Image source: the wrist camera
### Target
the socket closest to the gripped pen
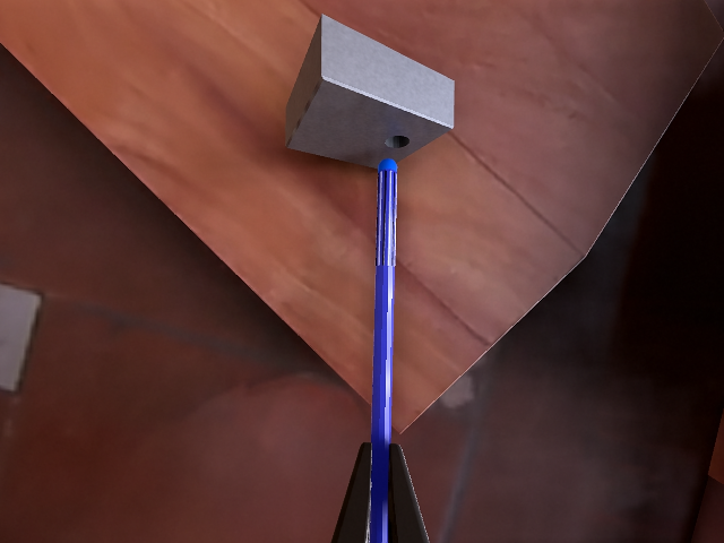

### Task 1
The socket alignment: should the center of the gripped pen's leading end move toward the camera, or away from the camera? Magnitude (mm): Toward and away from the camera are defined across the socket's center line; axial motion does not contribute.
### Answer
toward, 4.8 mm
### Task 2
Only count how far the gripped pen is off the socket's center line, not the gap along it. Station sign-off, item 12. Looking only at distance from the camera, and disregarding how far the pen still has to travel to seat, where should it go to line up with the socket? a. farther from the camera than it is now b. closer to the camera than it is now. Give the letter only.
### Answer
b
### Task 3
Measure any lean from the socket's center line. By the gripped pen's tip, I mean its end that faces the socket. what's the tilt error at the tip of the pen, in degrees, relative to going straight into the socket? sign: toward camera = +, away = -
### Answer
-4°
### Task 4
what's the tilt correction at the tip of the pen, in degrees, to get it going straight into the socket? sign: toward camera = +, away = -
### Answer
+4°
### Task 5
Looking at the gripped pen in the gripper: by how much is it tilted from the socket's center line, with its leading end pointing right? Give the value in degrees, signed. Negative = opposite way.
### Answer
1
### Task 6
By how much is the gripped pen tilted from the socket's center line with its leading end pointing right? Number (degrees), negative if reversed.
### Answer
1
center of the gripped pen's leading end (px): (387, 162)
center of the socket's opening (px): (397, 142)
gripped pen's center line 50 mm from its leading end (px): (384, 304)
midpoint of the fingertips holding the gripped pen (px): (380, 451)
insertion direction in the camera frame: [0.01, -1.00, 0.00]
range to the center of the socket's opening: 9.7 cm
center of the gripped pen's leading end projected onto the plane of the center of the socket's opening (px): (387, 149)
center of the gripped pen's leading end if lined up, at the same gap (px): (397, 155)
